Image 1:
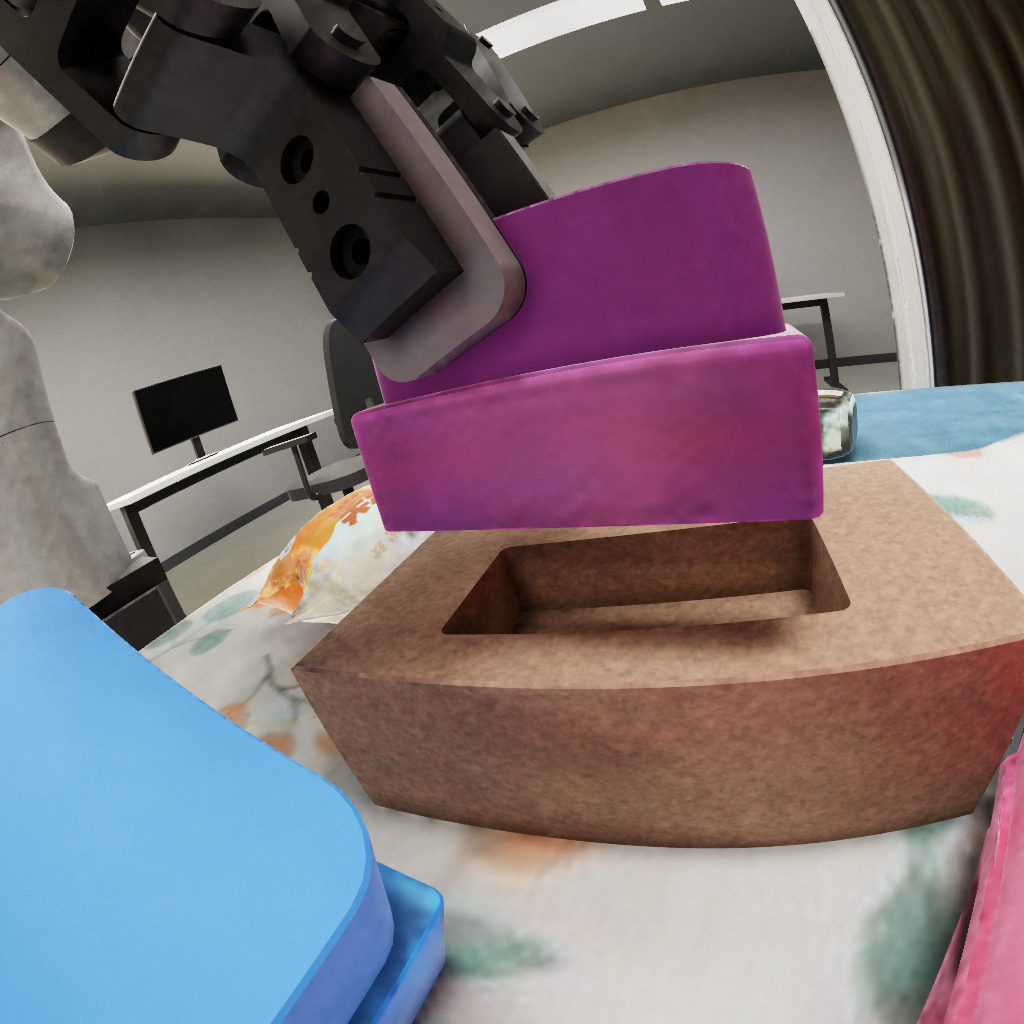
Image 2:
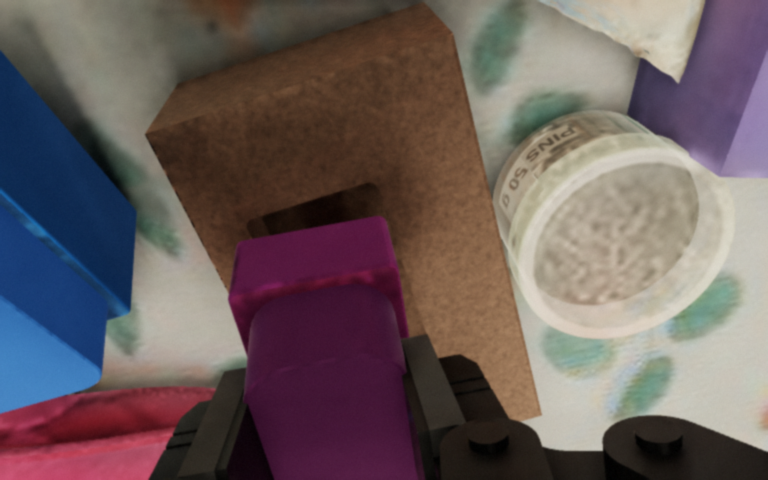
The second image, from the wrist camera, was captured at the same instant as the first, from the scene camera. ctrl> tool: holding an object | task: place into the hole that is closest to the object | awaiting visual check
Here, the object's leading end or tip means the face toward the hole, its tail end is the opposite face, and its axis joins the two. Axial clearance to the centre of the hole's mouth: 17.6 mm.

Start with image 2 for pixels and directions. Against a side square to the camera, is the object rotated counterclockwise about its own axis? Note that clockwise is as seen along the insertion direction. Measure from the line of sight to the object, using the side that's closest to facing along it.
Yes

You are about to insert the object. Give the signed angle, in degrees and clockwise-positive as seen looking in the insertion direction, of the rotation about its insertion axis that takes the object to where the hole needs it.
-8°

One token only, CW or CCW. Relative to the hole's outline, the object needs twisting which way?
CCW

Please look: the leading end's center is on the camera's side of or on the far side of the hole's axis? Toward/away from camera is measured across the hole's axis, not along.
Camera's side

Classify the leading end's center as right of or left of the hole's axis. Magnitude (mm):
Left, 4.1 mm

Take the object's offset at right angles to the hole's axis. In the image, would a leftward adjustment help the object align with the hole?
No

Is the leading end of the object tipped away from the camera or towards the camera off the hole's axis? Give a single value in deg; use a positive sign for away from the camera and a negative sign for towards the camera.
-1

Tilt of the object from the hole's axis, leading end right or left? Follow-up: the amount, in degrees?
Left, 1 deg

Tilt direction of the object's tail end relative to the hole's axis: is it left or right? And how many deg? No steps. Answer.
Right, 1 deg
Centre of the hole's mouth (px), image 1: [642, 573]
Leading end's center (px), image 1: [600, 485]
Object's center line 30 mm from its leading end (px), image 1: [557, 285]
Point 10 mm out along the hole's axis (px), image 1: [632, 519]
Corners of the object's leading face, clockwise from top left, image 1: [380, 532], [480, 468], [805, 441], [825, 520]
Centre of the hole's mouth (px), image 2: [351, 305]
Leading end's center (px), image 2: [337, 343]
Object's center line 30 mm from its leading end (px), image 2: [346, 445]
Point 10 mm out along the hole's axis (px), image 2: [353, 329]
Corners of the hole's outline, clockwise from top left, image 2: [243, 221], [374, 180], [440, 375], [332, 407]
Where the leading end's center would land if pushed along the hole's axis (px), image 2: [334, 299]
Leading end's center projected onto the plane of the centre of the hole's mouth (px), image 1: [620, 585]

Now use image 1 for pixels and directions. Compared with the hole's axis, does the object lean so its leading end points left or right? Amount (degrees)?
Left, 1 deg
